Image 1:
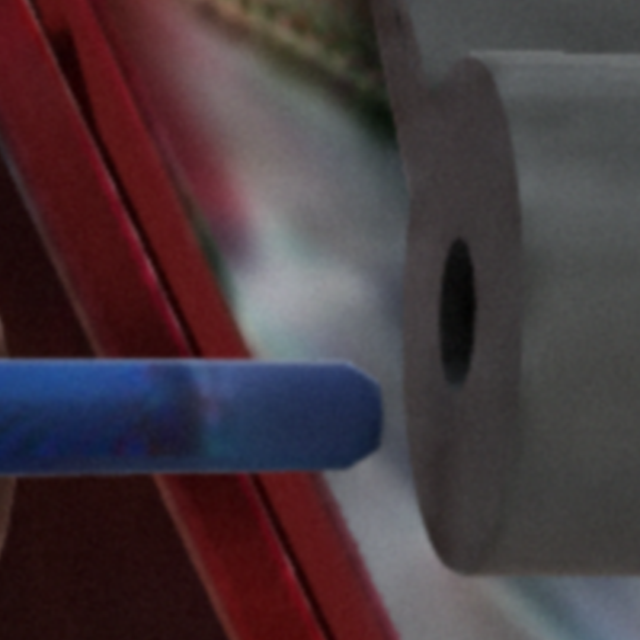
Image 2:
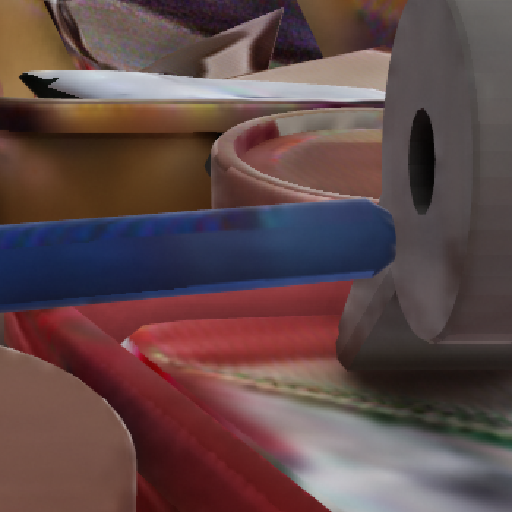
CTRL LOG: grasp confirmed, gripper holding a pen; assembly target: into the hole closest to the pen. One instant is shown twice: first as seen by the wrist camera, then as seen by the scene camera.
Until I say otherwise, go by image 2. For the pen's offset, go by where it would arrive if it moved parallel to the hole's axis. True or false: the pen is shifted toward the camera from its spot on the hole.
True
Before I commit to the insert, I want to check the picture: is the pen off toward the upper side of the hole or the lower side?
It's off toward the lower side in the picture.
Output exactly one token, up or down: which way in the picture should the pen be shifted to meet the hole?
up
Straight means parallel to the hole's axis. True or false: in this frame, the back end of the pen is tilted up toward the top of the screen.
False
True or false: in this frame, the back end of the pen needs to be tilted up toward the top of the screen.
True
